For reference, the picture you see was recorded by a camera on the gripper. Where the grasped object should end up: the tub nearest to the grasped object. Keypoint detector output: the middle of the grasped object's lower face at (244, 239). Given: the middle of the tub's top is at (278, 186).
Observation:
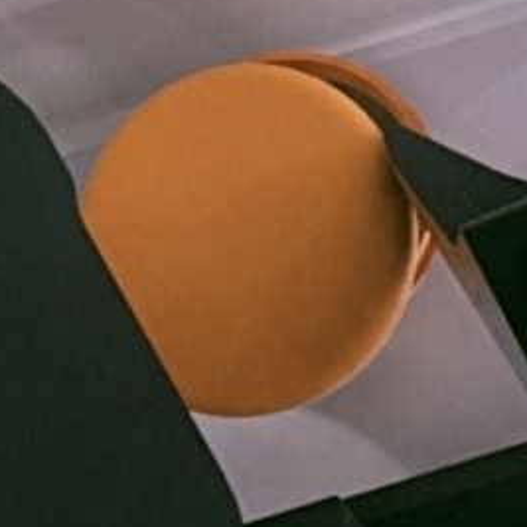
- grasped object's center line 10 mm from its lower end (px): (226, 233)
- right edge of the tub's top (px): (435, 171)
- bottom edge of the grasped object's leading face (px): (253, 414)
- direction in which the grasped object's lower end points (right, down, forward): [0.43, 0.19, 0.88]
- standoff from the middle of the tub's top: 7.1 mm
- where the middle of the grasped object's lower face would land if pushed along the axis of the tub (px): (252, 246)
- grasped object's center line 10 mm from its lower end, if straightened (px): (231, 229)

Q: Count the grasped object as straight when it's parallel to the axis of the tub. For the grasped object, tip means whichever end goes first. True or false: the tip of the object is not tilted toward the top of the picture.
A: False

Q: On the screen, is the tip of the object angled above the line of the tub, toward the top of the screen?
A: Yes

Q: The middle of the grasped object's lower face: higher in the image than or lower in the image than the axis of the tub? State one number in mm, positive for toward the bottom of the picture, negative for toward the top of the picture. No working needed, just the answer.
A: 13.4

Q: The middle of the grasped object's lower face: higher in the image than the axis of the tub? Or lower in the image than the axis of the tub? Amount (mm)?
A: lower, 13.4 mm
